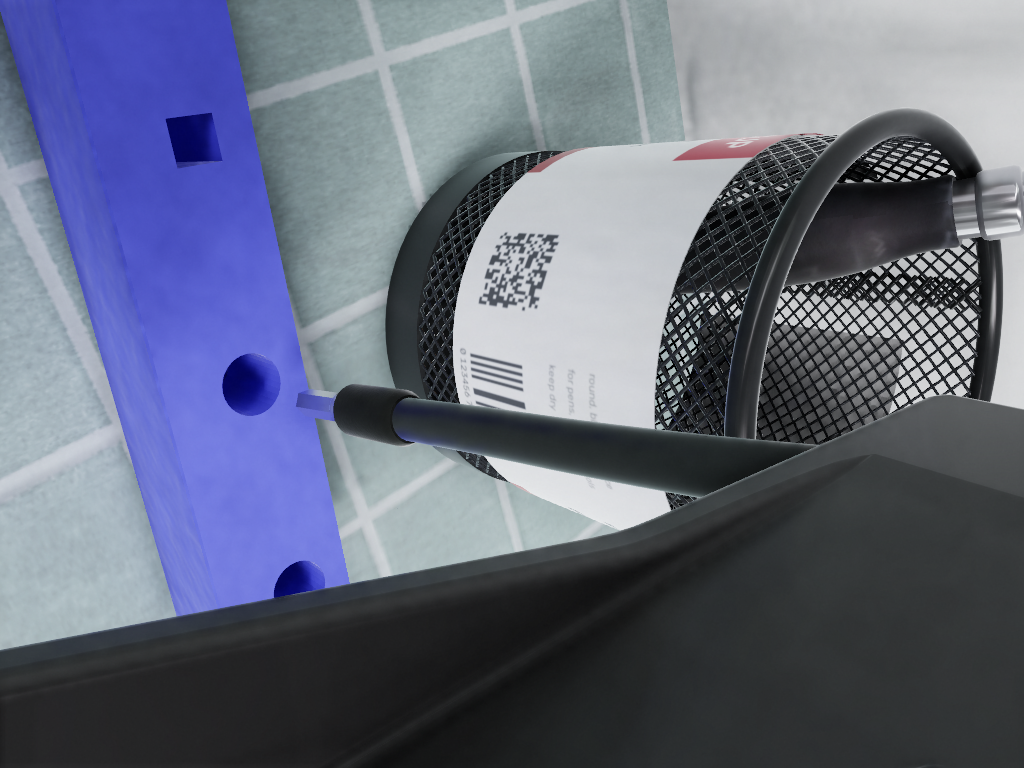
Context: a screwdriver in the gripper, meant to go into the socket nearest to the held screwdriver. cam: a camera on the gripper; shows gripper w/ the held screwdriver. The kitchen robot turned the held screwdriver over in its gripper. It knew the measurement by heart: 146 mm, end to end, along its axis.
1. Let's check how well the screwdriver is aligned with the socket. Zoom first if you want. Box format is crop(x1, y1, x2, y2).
crop(230, 320, 470, 560)
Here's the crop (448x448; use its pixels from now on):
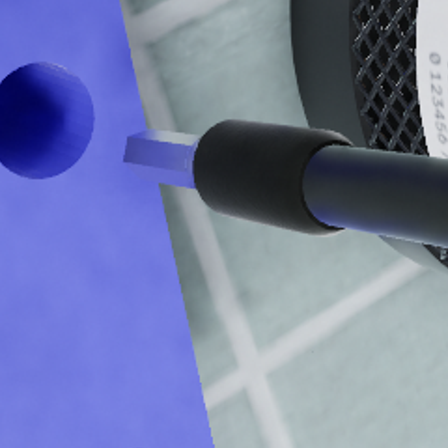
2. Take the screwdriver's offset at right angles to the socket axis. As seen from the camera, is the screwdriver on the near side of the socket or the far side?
far
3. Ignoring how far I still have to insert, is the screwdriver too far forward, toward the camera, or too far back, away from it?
It's too far back.
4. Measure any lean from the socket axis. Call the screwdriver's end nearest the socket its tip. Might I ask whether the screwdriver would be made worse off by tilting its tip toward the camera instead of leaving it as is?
No
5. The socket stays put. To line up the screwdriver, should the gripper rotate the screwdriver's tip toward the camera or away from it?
Rotate the tip 5° toward the camera.
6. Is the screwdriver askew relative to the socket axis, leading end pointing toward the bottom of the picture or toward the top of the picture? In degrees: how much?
down, 6°
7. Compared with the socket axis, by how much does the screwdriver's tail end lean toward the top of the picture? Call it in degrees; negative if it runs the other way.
6
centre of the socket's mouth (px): (41, 120)
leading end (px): (140, 153)
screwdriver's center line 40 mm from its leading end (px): (405, 190)
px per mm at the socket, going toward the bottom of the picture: 11.1
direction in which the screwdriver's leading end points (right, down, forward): [-0.64, -0.05, 0.77]
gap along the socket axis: 9 mm
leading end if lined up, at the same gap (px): (90, 140)
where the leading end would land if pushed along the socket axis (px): (90, 134)
